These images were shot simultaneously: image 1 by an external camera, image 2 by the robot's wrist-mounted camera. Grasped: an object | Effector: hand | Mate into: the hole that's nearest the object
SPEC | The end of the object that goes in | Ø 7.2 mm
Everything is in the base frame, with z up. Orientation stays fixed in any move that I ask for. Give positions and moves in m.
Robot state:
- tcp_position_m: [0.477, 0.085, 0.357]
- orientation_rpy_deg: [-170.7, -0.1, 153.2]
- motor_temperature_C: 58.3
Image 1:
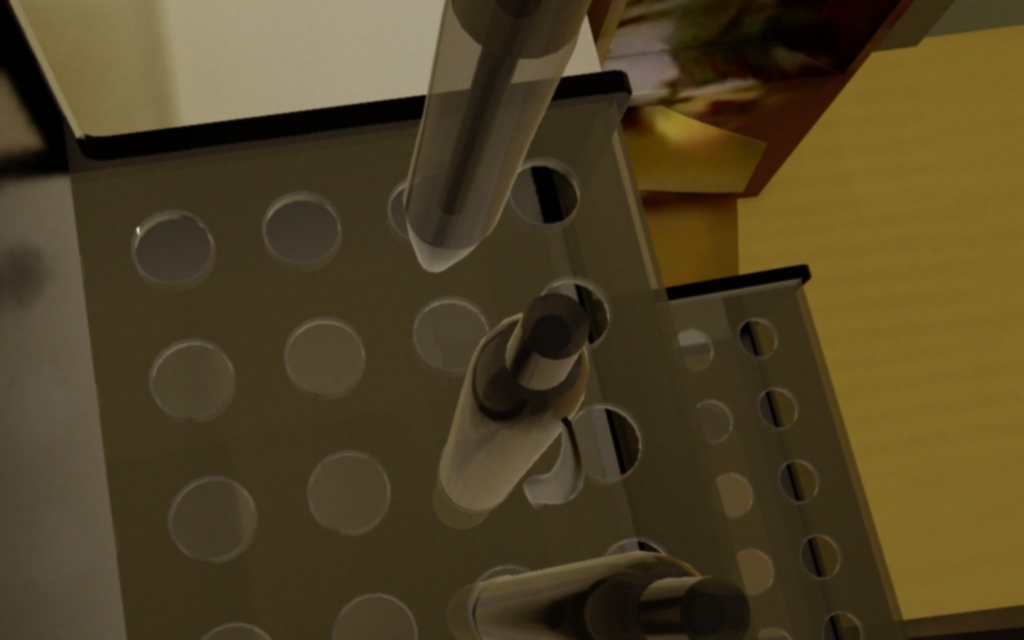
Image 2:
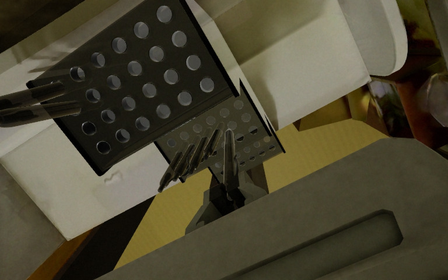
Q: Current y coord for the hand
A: 0.085
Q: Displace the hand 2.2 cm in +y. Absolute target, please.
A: [0.477, 0.107, 0.357]
